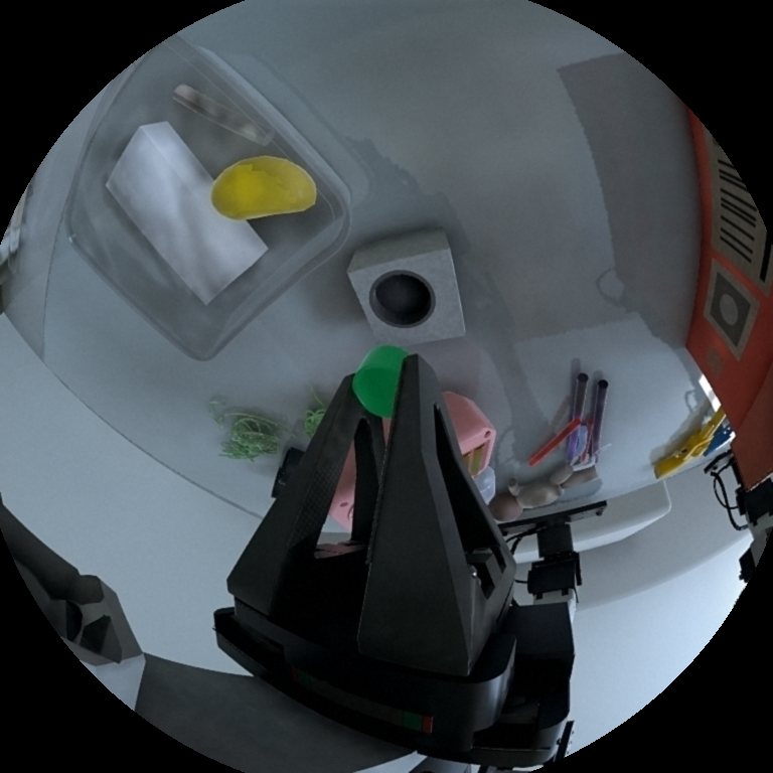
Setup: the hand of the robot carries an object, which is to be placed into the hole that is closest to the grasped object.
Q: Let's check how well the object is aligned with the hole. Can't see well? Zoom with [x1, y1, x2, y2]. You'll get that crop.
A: [270, 240, 500, 470]
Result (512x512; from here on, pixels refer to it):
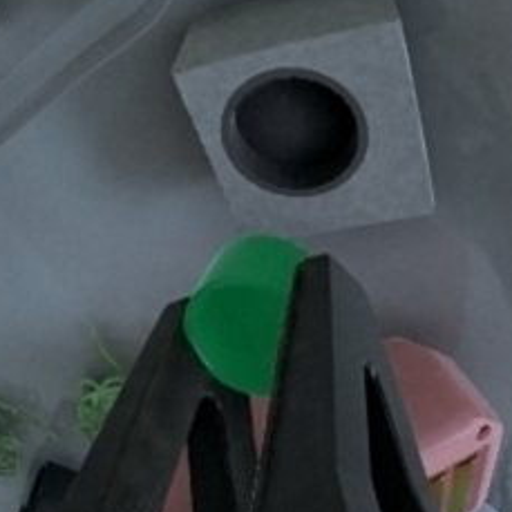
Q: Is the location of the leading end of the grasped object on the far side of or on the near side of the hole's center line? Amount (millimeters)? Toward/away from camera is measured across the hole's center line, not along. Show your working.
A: Leading end at (271, 294), hole at (294, 136)
Gap along the axis ≈ 27.8 mm
Pushed straight in, it lands at (280, 188)
Its miss has a component of 52.7 px to the far side
Scale that way ≈ 4.46 px/mm
Offset = 52.7 / 4.46 = 11.8 mm
Final answer: far side, 11.8 mm
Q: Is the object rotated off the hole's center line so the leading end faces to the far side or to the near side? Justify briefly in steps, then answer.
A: If it were straight, the object would be seen about 47° from end-on
It's seen about 38° from end-on
Its tail end leans 47 - 38 = 9° to the near side, so its leading end points to the far side
Final answer: far side
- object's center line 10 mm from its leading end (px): (254, 333)
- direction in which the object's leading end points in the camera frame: [0.26, -0.61, 0.75]
